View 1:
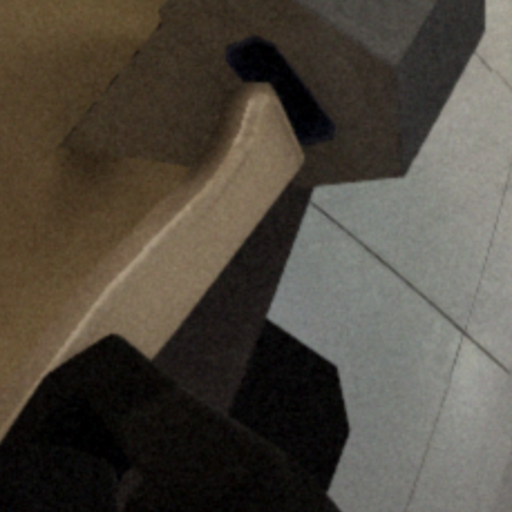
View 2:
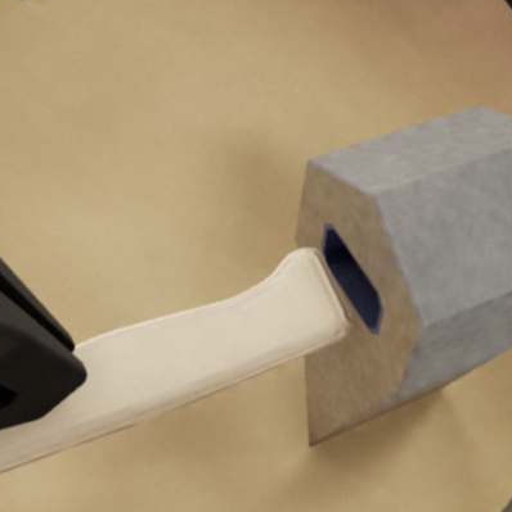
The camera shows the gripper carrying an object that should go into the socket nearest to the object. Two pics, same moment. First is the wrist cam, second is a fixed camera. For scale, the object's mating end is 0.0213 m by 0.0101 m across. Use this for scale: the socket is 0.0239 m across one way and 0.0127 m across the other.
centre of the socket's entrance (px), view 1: [280, 93]
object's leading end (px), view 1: [276, 118]
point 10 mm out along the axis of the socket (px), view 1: [255, 128]
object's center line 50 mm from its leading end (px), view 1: [112, 317]
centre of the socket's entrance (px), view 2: [351, 278]
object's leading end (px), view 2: [334, 290]
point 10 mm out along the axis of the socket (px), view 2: [311, 293]
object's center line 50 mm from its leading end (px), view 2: [114, 374]
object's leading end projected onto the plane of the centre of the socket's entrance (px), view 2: [356, 282]
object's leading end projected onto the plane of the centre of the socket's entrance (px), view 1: [289, 99]
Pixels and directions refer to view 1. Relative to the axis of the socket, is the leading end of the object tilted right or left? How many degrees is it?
right, 3.5°
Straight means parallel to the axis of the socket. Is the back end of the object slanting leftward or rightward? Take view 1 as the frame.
It slants leftward.
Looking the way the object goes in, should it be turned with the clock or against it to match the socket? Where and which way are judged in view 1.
Against it
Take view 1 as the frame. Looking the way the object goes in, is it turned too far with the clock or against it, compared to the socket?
With it
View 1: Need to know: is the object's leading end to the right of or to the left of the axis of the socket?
right
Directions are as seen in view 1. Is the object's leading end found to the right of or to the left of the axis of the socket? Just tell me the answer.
right
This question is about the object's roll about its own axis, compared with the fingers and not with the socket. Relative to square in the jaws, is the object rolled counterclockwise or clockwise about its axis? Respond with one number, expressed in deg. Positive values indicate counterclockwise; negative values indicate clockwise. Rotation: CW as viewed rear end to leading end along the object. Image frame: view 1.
-15.3
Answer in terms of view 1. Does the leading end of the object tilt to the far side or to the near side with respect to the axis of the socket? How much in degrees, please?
near side, 2.4°
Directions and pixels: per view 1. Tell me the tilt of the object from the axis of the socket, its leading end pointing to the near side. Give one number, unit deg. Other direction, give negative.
2.4
